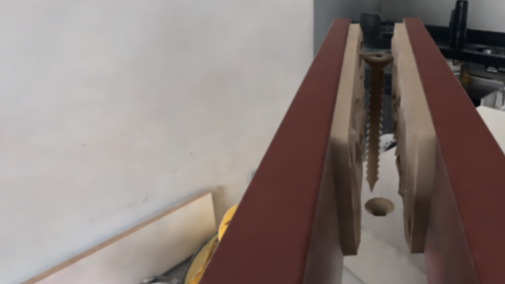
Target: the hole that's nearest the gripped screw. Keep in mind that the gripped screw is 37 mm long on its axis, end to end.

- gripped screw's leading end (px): [371, 193]
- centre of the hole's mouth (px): [379, 206]
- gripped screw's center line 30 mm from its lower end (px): [376, 84]
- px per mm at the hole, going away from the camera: 2.5
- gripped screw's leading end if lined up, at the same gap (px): [380, 197]
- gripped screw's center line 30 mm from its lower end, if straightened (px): [376, 80]
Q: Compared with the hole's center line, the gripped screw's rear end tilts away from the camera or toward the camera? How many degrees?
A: toward, 6°
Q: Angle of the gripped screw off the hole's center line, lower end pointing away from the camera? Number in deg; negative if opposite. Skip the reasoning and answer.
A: 6
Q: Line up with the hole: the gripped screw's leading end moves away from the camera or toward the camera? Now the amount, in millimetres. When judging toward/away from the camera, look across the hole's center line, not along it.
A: toward, 2 mm
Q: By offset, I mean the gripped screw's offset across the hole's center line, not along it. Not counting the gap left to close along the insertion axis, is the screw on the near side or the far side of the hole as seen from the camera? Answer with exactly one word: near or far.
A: far
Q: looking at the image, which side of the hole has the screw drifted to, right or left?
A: left
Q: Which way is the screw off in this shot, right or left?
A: It's off to the left.
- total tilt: 6°
